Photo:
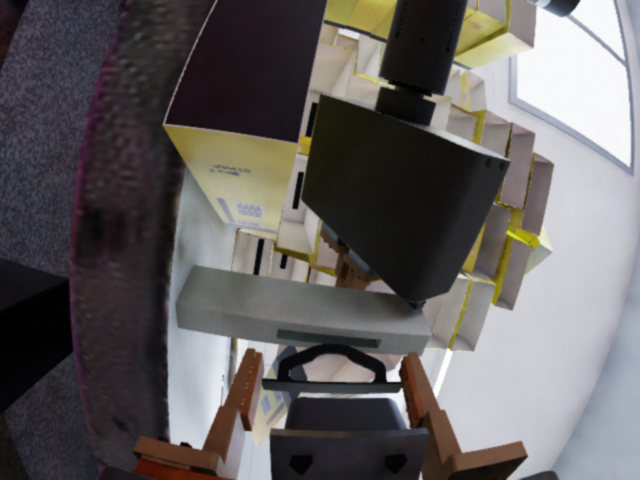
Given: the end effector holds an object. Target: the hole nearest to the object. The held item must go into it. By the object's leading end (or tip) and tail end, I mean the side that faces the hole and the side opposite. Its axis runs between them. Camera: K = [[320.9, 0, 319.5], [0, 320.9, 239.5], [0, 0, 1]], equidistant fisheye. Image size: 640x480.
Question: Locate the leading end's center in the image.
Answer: x=332, y=344

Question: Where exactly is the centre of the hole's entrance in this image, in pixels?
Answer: x=330, y=339

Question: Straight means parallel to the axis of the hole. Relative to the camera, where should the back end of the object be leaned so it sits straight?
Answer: Toward the camera

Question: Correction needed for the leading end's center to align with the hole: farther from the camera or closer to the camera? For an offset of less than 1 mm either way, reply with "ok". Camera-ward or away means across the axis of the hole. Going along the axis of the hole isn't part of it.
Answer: farther

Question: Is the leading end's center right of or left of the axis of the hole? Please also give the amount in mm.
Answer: 0.9 mm right

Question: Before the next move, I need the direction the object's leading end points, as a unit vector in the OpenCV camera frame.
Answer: [0.03, -0.60, 0.80]

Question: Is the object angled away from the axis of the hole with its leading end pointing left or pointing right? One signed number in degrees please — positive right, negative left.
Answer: 5

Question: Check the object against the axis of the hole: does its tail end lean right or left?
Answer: left

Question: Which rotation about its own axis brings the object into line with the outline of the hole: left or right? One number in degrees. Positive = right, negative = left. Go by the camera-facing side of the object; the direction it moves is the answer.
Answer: 11

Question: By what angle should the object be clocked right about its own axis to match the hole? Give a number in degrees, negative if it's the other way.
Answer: 11

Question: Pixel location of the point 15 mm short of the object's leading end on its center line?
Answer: x=332, y=370

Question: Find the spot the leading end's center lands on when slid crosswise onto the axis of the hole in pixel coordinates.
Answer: x=331, y=352

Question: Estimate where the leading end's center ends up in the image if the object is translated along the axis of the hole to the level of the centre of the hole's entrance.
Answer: x=331, y=331

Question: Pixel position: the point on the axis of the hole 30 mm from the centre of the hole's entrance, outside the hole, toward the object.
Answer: x=334, y=386
